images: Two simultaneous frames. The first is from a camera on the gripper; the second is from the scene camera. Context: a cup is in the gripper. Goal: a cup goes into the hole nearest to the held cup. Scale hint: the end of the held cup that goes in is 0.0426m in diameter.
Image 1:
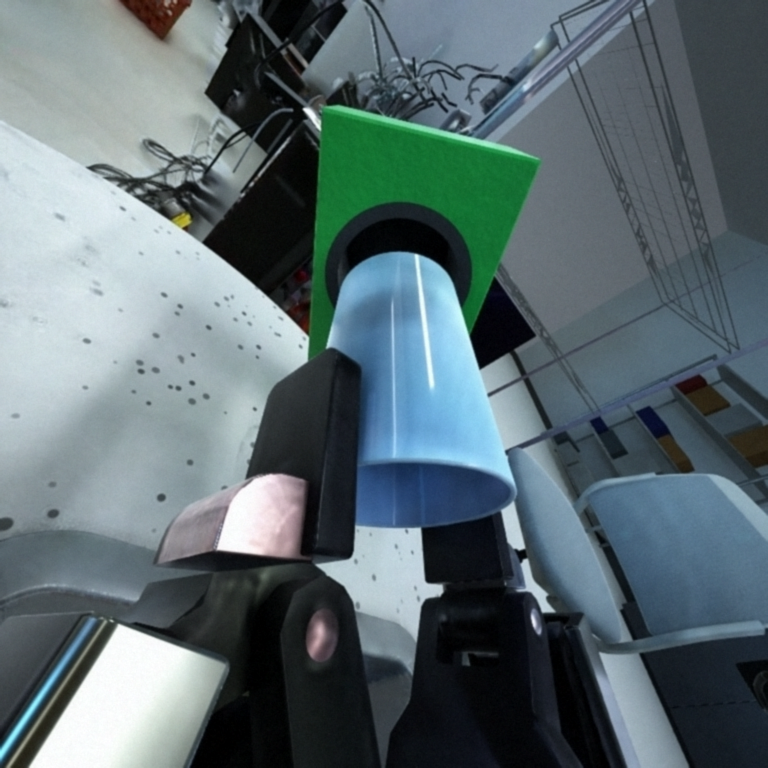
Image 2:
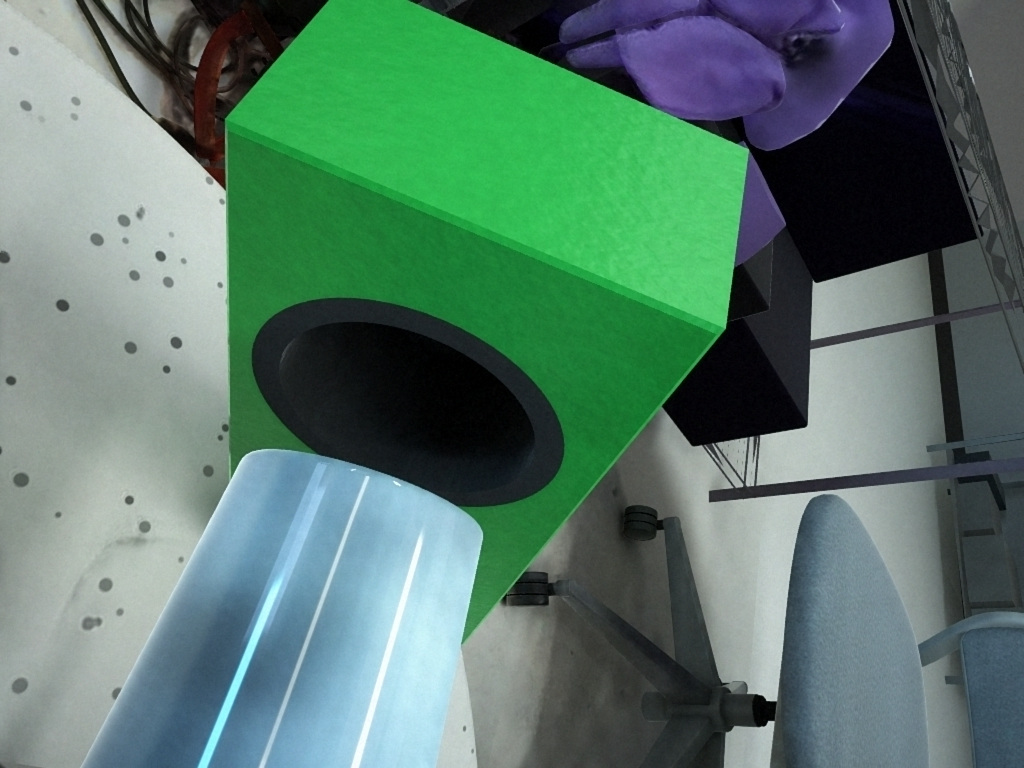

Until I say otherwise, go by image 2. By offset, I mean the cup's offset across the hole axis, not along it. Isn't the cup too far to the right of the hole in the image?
No
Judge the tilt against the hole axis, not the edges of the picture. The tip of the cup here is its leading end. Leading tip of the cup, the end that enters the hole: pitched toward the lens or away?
Toward the lens
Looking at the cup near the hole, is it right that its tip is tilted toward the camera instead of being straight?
Yes
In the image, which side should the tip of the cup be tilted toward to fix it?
Right
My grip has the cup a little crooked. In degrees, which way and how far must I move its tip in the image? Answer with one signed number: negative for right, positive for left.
-4°
